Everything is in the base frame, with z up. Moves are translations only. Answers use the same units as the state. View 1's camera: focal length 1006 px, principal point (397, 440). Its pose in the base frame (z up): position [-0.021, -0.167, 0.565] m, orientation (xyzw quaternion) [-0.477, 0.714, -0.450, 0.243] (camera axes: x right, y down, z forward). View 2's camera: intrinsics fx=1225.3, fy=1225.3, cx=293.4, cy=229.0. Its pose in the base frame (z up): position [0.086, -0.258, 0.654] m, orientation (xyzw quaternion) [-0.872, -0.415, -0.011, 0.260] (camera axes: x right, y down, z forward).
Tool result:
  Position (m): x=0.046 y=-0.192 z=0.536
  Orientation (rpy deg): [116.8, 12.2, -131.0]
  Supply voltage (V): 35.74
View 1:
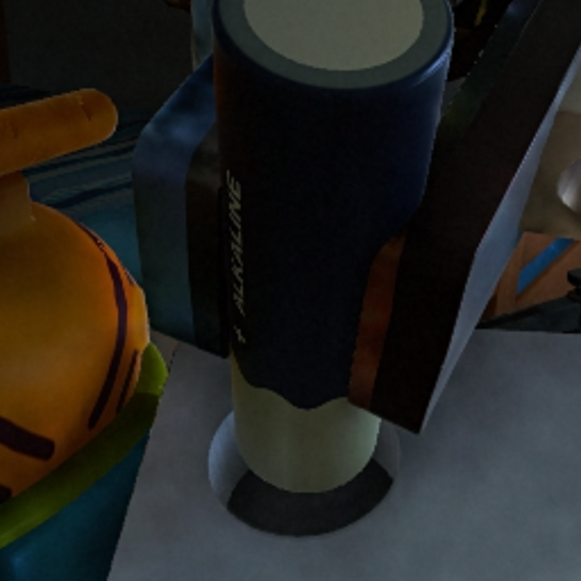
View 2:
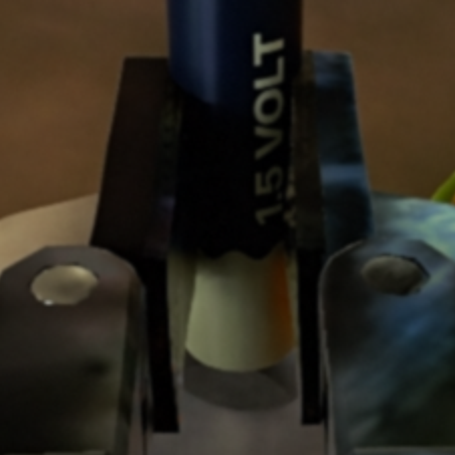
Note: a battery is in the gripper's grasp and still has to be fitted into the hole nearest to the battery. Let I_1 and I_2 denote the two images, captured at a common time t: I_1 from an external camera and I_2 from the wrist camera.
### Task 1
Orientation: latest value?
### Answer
[116.8, 12.2, -131.0]
